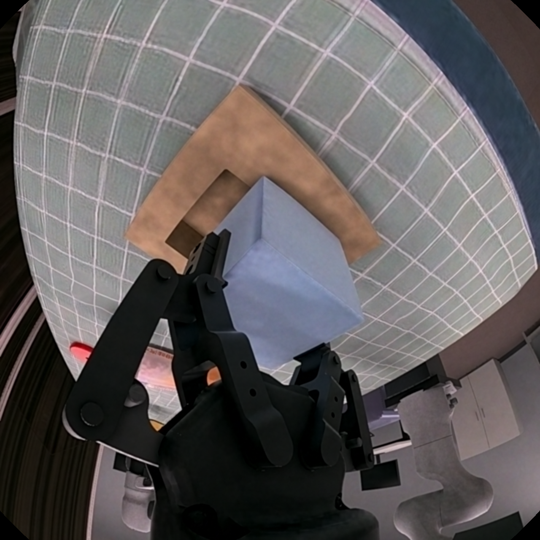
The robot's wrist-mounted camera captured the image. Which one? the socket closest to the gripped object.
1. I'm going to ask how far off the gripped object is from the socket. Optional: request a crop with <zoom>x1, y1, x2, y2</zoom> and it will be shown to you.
<zoom>130, 110, 430, 410</zoom>
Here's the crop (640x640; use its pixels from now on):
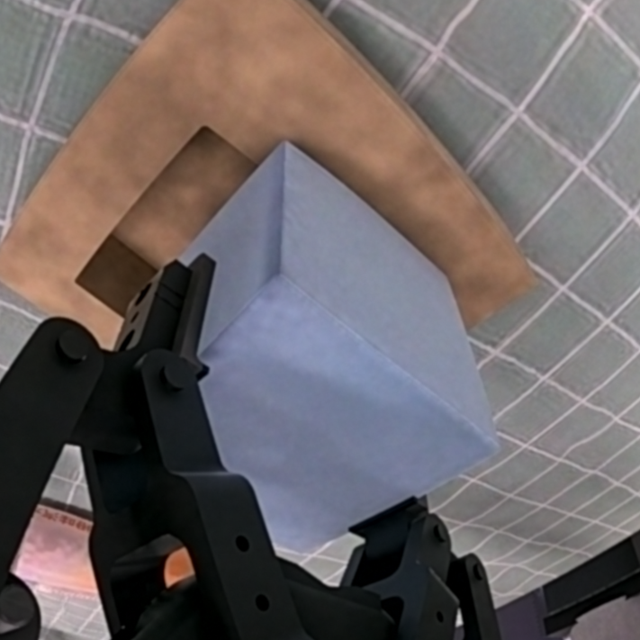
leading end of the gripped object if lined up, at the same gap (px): [218, 283]
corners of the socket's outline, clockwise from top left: [207, 120], [386, 279], [229, 393], [66, 284]
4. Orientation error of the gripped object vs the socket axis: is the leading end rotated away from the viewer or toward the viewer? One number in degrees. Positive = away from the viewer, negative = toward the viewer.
1
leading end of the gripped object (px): [293, 284]
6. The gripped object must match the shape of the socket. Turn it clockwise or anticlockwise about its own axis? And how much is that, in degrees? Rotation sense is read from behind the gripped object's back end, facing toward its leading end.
clockwise, 3°
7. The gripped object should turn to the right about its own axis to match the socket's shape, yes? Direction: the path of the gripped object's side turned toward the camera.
yes
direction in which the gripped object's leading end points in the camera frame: [-0.01, -0.66, 0.75]
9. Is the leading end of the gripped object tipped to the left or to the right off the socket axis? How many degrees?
left, 1°
